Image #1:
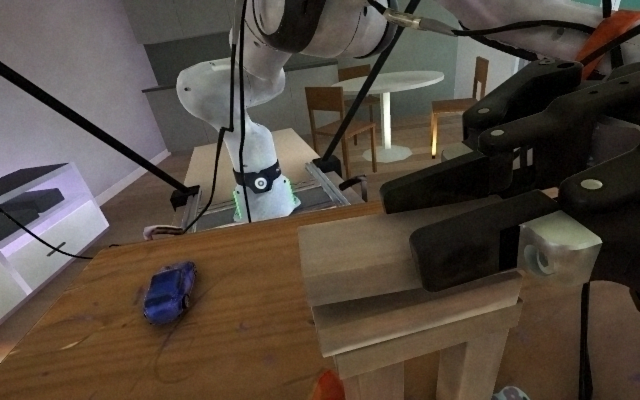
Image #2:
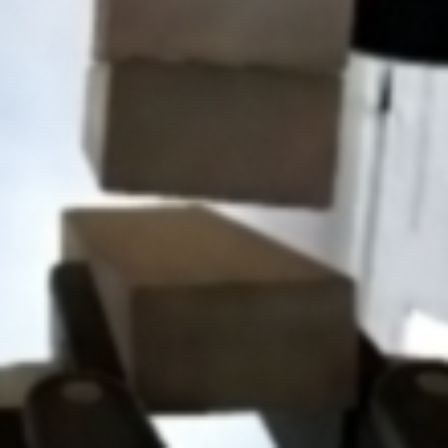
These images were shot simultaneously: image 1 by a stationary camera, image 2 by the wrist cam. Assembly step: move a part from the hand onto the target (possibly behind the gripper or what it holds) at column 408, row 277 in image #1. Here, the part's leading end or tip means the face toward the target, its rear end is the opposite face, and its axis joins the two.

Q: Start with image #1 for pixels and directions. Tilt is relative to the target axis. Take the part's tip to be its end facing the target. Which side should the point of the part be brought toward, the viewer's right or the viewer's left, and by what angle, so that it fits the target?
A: The viewer's right, 3°
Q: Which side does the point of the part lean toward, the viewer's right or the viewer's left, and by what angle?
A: The viewer's left, 3°
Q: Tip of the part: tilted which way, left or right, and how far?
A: 3° to the left
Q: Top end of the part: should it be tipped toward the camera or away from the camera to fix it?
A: away
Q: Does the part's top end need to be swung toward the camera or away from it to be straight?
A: The top end needs to be swung away from the camera.
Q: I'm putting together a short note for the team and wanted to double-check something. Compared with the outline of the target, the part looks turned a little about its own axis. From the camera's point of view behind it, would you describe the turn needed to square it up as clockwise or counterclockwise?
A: Counterclockwise
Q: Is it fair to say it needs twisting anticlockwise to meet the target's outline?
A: Yes
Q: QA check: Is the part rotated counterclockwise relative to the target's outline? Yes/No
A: No
